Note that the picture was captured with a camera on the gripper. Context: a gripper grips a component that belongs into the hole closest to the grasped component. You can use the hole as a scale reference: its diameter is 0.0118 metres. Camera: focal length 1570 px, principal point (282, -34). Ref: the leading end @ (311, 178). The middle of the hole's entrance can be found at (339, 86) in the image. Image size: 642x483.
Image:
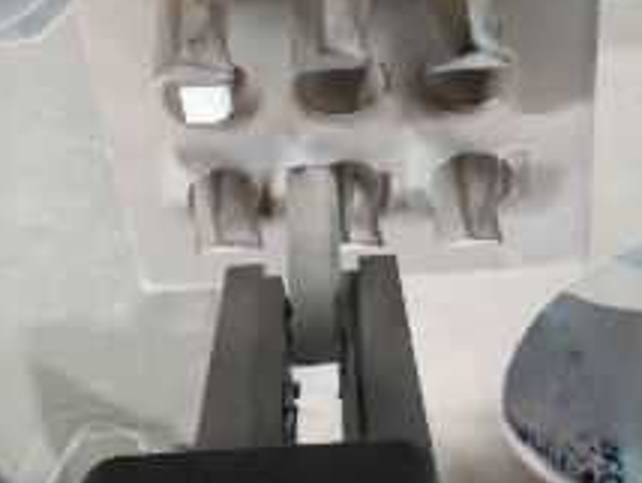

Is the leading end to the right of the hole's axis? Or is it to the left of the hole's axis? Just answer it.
left

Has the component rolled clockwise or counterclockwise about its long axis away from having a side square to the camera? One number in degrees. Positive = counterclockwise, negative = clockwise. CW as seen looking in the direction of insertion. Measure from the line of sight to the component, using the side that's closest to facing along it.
4

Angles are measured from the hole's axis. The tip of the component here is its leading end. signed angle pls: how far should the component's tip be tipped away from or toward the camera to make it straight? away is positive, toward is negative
+10°

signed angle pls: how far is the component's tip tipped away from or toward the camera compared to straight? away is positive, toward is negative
-10°

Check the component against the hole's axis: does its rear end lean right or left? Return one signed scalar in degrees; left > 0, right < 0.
-2

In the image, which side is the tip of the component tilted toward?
Left

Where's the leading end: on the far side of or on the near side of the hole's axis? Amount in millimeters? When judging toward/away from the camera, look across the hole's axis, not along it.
far side, 2.0 mm

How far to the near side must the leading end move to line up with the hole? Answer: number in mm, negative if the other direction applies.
2.0
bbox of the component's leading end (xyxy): [284, 162, 337, 193]
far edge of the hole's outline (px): (339, 119)
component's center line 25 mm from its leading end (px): (319, 364)
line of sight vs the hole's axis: 43°
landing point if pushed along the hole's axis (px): (311, 98)
